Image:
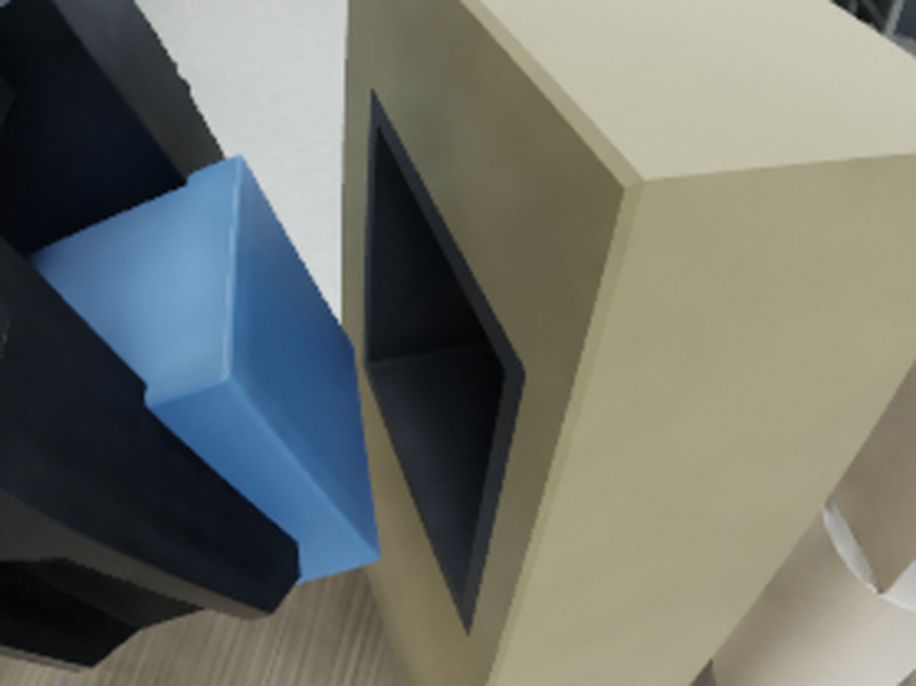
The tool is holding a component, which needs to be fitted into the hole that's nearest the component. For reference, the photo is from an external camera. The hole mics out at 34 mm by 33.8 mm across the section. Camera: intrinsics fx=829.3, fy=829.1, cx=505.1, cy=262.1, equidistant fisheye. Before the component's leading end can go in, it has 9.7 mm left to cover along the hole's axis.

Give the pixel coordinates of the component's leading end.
(307, 356)
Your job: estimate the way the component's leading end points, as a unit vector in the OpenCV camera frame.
[0.94, -0.33, -0.02]
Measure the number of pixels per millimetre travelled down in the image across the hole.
10.6
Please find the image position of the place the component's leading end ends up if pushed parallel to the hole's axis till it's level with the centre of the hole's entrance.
(405, 339)
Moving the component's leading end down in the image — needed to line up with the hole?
Yes
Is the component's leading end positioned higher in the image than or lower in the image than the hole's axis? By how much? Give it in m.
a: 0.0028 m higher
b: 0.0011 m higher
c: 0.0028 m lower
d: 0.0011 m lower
a
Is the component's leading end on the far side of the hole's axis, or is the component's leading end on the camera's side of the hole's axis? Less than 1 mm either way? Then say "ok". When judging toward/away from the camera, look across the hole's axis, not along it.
Far side
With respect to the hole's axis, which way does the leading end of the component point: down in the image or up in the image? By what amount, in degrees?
Up, 9 degrees
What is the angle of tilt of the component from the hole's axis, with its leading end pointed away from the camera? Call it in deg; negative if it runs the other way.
-23
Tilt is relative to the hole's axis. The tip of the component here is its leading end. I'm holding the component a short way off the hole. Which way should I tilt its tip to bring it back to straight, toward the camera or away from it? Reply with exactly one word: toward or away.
away
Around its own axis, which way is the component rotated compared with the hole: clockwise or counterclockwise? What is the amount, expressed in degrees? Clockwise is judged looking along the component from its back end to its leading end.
Counterclockwise, 2 degrees
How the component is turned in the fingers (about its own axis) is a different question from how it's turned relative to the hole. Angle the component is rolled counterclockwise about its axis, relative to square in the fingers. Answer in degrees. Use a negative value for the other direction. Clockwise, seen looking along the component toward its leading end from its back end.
1
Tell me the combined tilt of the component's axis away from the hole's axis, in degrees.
25 degrees
